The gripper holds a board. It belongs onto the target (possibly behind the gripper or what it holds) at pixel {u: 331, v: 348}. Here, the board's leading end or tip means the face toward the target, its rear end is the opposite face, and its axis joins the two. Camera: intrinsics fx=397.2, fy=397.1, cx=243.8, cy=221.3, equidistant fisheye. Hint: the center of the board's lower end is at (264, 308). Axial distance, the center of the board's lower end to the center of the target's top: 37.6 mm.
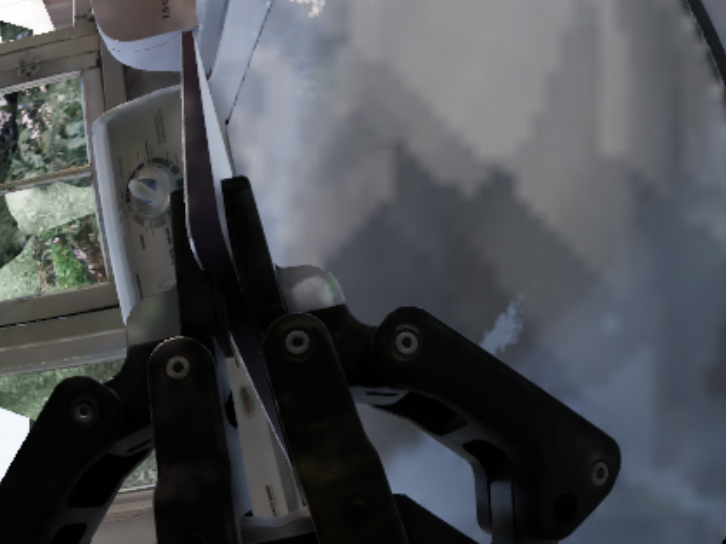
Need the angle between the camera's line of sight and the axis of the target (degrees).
71 degrees
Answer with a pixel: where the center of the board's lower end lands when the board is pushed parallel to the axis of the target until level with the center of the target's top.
(325, 293)
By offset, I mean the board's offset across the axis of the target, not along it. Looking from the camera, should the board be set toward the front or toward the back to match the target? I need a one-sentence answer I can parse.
It should be set toward the back.
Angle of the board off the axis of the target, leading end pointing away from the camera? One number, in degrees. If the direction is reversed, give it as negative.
-13
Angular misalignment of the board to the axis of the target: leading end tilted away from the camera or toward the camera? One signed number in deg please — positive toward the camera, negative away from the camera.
13
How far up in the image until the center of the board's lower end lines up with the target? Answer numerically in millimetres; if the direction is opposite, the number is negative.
-33
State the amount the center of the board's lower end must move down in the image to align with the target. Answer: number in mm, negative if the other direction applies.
33
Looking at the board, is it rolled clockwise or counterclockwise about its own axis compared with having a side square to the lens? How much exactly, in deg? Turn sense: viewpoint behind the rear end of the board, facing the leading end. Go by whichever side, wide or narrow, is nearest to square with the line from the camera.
Counterclockwise, 35 degrees
